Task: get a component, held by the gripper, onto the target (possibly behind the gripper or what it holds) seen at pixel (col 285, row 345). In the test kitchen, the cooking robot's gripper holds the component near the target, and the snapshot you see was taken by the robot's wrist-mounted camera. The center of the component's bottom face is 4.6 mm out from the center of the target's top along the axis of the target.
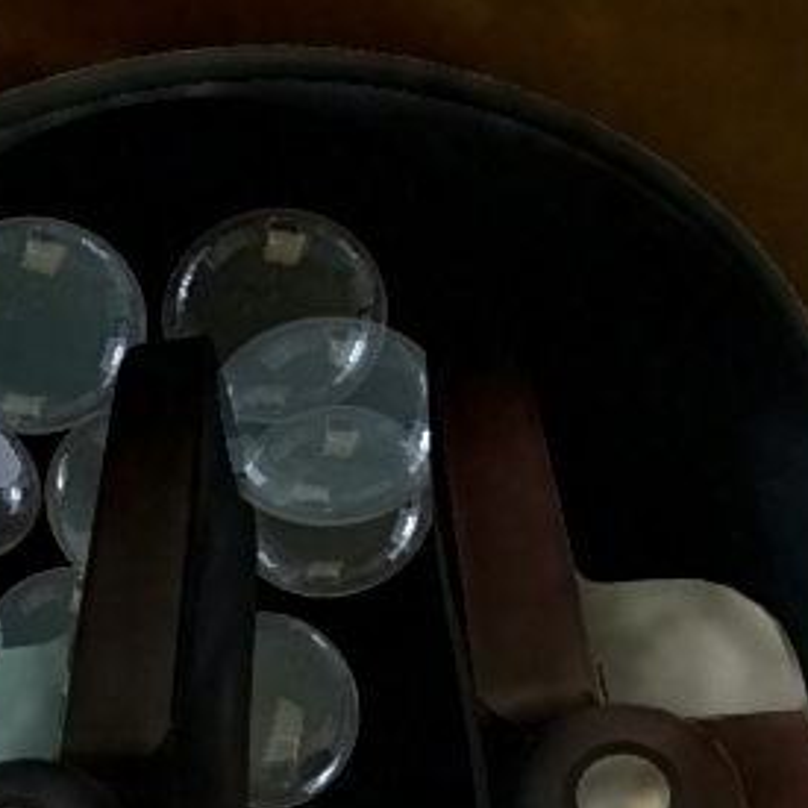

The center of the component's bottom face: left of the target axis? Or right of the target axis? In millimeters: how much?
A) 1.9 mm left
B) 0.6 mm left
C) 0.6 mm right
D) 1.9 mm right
D

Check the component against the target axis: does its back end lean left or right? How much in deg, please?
left, 12°

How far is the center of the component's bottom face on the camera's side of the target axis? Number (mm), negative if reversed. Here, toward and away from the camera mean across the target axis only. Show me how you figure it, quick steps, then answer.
Leading end at (328, 394), target at (285, 345)
Gap along the axis ≈ 4.6 mm
Pushed straight on, it lands at (319, 370)
Its miss has a component of 35.4 px farther from the camera
Scale that way ≈ 11.1 px/mm
Offset = 35.4 / 11.1 = 3.2 mm
So: -3.2

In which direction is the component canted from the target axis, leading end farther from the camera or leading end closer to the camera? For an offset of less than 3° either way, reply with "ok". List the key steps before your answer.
If it were straight, the component would be seen about 28° from end-on
It's seen about 41° from end-on
Its back end leans 41 - 28 = 13° farther from the camera, so its leading end points closer to the camera
So: closer

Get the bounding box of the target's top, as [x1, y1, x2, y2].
[214, 278, 355, 407]

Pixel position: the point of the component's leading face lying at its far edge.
(361, 471)

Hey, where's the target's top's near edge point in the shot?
(261, 283)

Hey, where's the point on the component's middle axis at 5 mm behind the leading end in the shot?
(330, 438)

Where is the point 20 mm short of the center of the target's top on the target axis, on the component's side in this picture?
(326, 464)

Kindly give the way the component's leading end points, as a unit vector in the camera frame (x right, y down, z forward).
[0.03, -0.65, 0.76]

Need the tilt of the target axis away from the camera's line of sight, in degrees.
25°

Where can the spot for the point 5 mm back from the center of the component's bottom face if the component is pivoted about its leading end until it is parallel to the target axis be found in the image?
(339, 423)

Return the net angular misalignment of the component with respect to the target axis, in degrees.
17°
